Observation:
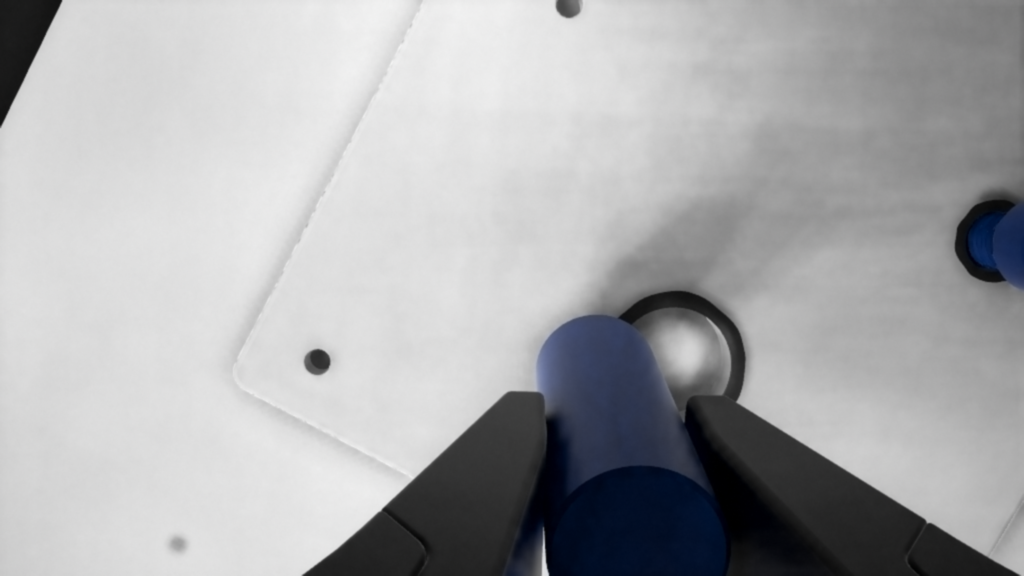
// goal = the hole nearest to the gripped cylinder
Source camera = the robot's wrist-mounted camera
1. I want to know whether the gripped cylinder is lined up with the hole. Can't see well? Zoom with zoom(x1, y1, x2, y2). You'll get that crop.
zoom(370, 156, 790, 576)
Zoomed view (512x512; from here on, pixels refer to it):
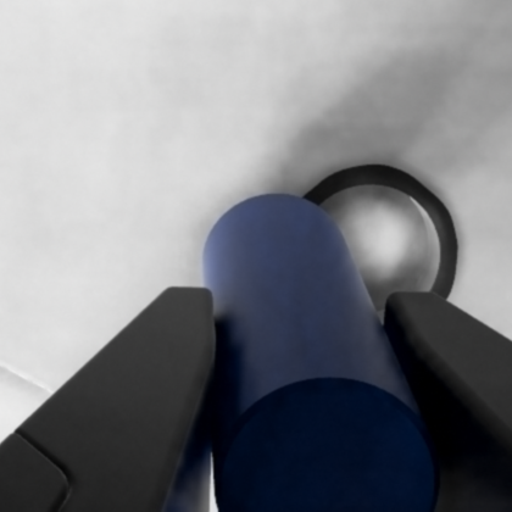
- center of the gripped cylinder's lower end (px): [274, 262]
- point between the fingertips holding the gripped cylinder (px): [278, 343]
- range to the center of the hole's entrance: 14.5 cm
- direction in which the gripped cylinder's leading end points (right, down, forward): [0.01, -0.24, 0.97]

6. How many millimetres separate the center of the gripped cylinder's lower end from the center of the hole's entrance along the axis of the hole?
Hard to tell when looking along the axis: roughly 0 to 15 mm. A look from the side would help.
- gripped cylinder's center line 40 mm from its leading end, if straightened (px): [322, 356]
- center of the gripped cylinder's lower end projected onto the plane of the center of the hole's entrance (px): [267, 249]

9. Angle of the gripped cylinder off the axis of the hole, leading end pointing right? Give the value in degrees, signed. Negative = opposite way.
1

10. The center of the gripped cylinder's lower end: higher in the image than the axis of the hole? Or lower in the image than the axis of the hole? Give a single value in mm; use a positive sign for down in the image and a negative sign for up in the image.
-1

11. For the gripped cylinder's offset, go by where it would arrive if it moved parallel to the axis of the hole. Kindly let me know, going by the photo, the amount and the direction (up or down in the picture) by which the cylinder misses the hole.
Up, 1 mm

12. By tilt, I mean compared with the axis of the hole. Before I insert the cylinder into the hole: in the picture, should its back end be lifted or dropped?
Lifted

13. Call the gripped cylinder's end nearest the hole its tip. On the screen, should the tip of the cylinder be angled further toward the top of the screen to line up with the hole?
No
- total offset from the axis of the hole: 12 mm
